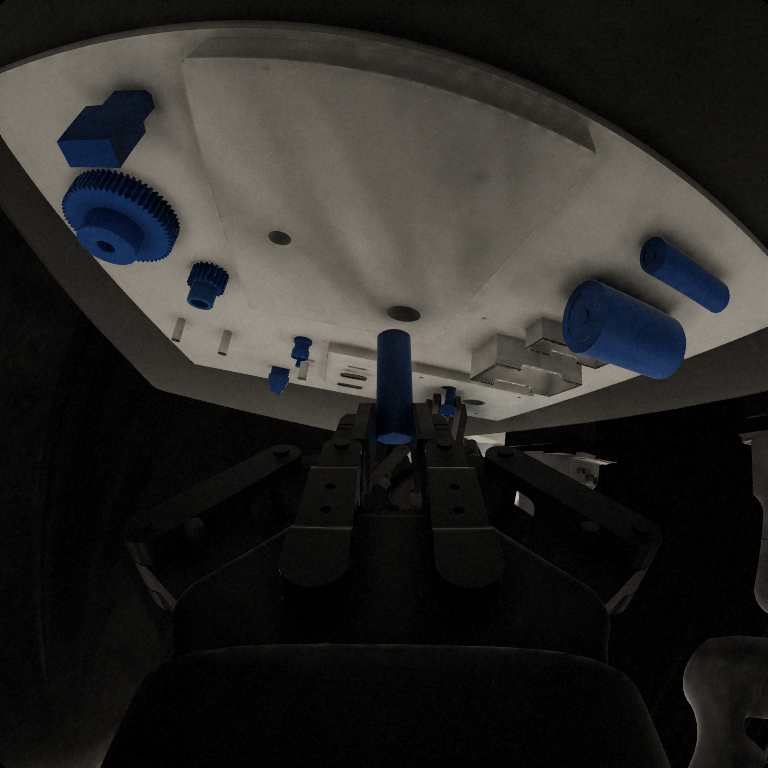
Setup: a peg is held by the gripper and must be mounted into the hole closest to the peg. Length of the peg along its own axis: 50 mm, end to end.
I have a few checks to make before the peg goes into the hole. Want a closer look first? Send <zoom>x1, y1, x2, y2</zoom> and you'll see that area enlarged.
<zoom>310, 280, 490, 460</zoom>
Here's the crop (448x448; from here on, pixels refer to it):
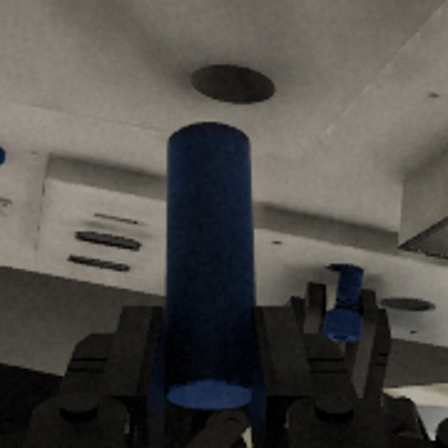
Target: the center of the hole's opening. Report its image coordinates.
(232, 85)
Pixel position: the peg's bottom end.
(208, 143)
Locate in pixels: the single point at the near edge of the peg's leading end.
(210, 120)
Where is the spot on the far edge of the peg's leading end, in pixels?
(206, 164)
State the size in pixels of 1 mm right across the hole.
5.1
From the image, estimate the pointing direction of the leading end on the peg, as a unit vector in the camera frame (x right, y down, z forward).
[0.01, -0.91, 0.42]
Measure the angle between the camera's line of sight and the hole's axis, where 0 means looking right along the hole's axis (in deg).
64 deg
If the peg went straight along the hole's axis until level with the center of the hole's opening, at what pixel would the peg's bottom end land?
(217, 83)
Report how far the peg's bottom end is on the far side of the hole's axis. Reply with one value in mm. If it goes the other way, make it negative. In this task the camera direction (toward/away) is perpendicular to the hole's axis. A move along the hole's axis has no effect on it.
0
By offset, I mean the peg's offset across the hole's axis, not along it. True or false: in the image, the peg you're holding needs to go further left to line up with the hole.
False
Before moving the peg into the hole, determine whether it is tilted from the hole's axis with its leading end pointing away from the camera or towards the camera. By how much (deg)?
away, 10 deg
